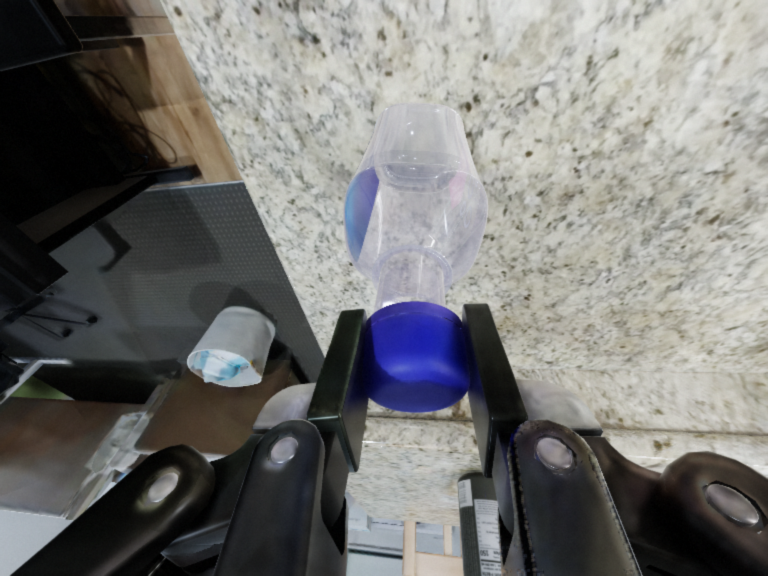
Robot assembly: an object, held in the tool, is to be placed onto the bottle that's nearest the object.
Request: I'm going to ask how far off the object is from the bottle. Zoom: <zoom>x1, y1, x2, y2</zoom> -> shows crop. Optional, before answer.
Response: <zoom>320, 220, 550, 450</zoom>
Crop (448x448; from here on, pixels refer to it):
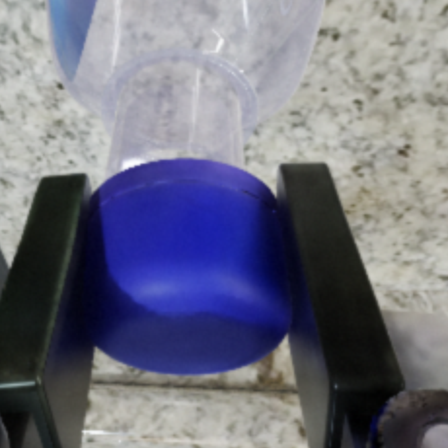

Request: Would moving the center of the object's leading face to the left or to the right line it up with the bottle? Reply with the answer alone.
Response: left

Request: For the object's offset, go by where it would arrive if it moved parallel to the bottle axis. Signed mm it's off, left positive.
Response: -1.4 mm

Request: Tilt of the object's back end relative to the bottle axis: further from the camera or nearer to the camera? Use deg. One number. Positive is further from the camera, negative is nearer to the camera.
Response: 4

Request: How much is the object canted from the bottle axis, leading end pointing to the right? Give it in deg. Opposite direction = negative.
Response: -4

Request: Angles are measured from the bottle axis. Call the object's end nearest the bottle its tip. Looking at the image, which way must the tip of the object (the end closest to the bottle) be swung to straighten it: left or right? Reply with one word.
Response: right

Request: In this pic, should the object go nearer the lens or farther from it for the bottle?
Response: Farther

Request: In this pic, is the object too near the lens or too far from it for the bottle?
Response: Too near
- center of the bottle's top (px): (173, 191)
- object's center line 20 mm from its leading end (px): (185, 341)
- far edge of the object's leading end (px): (178, 266)
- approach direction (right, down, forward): [0.10, -0.68, 0.72]
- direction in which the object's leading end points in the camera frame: [0.04, -0.74, 0.67]
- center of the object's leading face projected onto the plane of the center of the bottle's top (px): (183, 173)
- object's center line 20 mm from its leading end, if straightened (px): (176, 336)
